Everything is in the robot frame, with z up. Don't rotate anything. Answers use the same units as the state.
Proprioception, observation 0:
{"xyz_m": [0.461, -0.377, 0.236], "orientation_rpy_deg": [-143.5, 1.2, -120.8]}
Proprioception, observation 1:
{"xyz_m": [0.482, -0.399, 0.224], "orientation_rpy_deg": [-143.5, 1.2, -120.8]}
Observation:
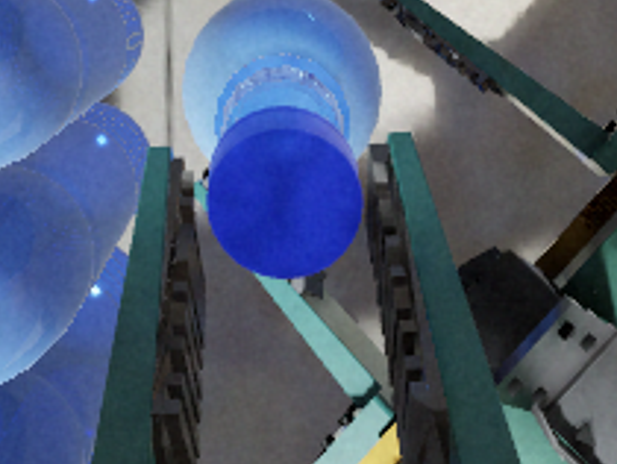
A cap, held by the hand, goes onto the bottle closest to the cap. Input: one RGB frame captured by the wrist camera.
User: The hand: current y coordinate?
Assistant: -0.399 m
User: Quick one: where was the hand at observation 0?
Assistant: [0.461, -0.377, 0.236]
